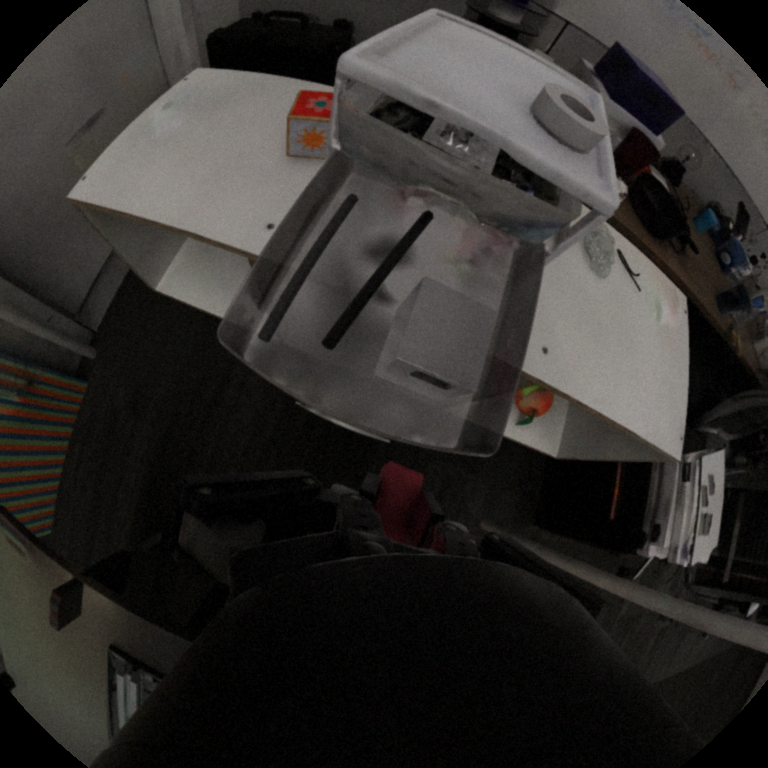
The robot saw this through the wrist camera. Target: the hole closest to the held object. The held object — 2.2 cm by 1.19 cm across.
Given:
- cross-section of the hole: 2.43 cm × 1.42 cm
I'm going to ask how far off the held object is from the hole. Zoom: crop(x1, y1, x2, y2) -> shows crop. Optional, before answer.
crop(290, 310, 550, 570)
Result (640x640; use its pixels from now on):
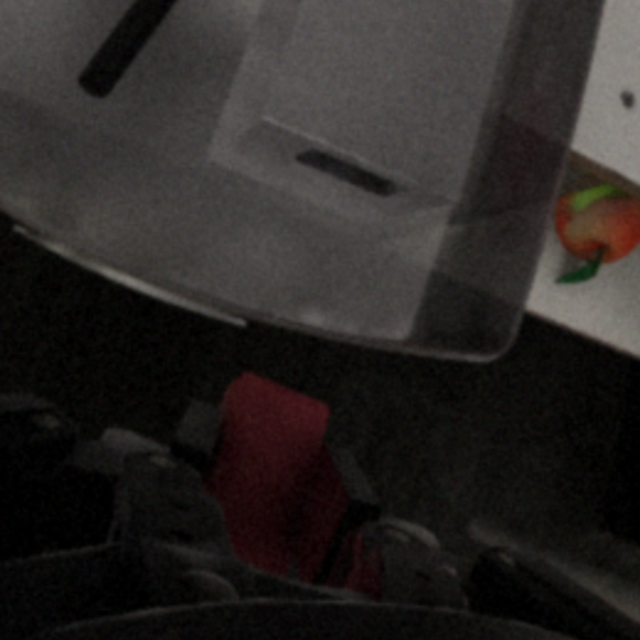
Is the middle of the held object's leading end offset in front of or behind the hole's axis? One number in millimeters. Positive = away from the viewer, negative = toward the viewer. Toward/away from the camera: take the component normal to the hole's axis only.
8
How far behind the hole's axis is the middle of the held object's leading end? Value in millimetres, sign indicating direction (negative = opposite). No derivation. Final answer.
8
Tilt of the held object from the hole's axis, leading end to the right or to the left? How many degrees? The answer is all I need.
3 degrees left
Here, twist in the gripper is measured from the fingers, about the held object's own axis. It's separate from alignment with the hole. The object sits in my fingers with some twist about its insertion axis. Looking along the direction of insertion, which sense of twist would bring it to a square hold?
Counterclockwise
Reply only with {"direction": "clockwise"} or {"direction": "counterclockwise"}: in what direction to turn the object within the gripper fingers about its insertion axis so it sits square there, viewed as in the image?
{"direction": "counterclockwise"}
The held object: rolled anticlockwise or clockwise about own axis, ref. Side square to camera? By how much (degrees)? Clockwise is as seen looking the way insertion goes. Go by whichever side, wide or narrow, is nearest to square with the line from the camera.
17 degrees clockwise
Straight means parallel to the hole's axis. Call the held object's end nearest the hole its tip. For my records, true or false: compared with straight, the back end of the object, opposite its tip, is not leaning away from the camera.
True
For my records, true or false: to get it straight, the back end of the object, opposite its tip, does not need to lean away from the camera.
False
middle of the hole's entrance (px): (351,174)
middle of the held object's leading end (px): (279,393)
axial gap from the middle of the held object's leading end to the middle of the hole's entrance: 50 mm
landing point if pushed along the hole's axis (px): (349,183)
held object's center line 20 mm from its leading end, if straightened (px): (250,478)
